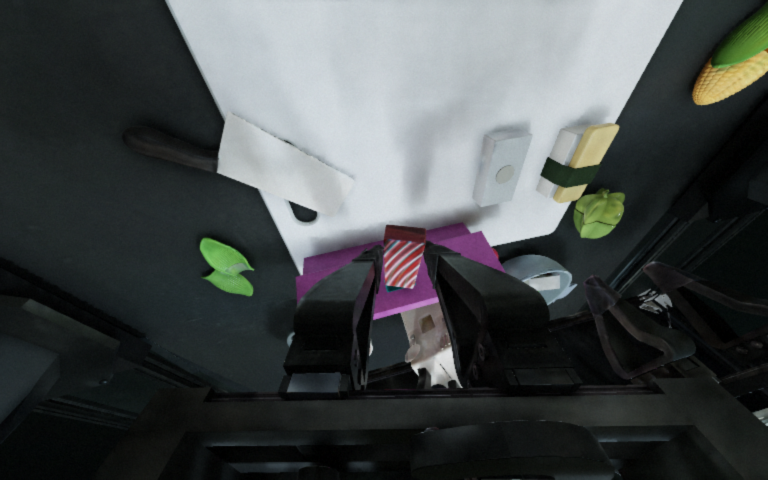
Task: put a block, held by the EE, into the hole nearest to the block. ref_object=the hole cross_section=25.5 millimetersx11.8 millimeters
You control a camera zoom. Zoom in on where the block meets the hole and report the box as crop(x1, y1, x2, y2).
crop(360, 230, 460, 330)
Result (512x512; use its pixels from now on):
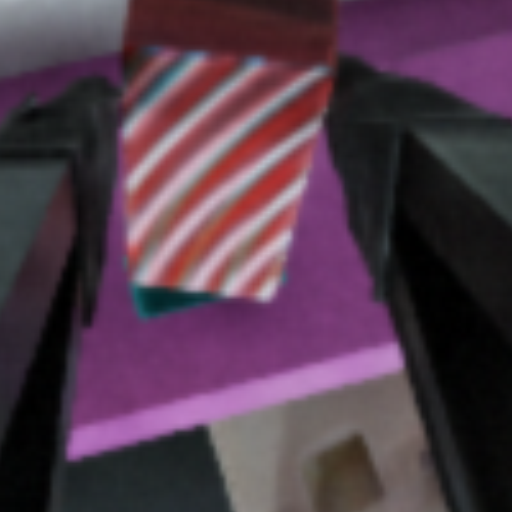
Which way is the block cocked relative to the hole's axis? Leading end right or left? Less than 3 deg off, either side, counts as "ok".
ok
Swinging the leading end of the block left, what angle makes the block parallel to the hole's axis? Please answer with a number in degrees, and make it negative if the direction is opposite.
-1.4
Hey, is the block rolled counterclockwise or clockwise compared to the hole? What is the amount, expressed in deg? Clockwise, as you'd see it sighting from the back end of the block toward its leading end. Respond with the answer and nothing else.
clockwise, 22.3 deg
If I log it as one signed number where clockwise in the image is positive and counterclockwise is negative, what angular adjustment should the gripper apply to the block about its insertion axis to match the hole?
-22.3°
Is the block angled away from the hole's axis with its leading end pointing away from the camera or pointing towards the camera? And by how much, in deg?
towards, 0.5 deg
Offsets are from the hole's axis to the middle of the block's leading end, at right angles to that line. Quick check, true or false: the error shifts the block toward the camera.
True
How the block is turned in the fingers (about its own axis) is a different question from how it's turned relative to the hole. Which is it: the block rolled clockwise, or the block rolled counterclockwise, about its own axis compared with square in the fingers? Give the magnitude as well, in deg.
clockwise, 8.8 deg
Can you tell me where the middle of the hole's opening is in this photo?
(204, 268)
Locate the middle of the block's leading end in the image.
(203, 262)
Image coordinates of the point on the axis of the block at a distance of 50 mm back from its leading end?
(219, 122)
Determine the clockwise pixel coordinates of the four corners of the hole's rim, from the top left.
(128, 256), (260, 222), (280, 280), (145, 316)
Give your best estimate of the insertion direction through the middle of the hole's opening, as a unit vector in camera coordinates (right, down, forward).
[0.04, 0.52, 0.85]
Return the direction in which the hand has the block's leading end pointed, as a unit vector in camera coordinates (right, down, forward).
[0.01, 0.53, 0.85]
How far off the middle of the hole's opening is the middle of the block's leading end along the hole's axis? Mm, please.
Hard to tell from this far: probably 2 to 25 mm. A closer look would settle it.
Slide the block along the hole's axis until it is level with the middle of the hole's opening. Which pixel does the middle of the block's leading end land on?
(201, 295)
